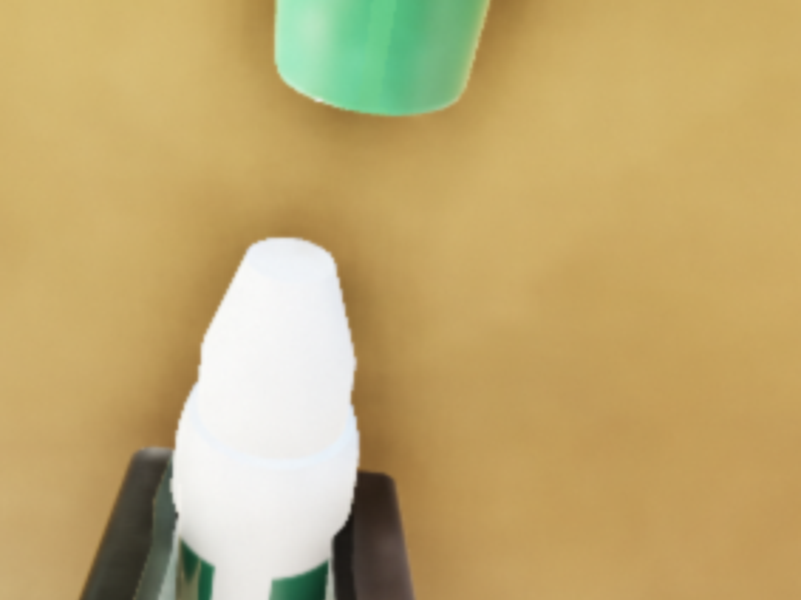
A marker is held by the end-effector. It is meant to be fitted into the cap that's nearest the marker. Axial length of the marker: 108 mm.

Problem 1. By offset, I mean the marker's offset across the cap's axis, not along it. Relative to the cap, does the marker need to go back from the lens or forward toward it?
Back from the lens, 2.5 mm.
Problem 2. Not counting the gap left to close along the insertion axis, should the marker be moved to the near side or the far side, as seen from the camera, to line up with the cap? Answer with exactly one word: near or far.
far
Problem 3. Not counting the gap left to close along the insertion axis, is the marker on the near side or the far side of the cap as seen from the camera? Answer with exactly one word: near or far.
near
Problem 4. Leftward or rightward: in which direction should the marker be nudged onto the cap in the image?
Rightward
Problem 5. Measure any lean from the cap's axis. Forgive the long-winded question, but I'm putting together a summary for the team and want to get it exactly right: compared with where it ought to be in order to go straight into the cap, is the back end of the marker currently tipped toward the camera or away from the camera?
Toward
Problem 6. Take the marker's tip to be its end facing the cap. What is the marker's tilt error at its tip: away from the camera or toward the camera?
The tip is off by 4° away from the camera.
